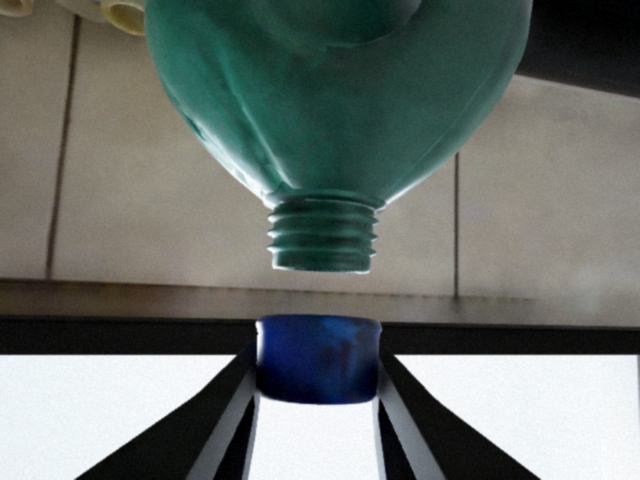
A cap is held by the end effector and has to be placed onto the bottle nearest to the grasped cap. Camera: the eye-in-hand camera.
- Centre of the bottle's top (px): [321, 270]
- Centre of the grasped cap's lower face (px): [319, 320]
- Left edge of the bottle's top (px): [272, 268]
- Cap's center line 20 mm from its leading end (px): [316, 396]
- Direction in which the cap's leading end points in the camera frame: [0.04, -0.96, 0.28]
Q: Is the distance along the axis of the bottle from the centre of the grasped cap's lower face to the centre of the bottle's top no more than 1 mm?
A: No
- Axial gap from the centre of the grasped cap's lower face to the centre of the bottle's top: 1.4 cm
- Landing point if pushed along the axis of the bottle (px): [321, 270]
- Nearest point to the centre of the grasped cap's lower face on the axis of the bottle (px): [318, 320]
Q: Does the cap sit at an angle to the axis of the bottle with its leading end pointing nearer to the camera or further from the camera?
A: Further
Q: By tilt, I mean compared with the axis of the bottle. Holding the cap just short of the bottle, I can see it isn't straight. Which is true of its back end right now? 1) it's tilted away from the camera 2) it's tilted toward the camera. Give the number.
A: 2
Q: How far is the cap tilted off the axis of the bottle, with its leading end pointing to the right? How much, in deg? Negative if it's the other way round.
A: -1
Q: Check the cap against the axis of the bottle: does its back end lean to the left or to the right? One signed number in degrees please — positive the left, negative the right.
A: -1
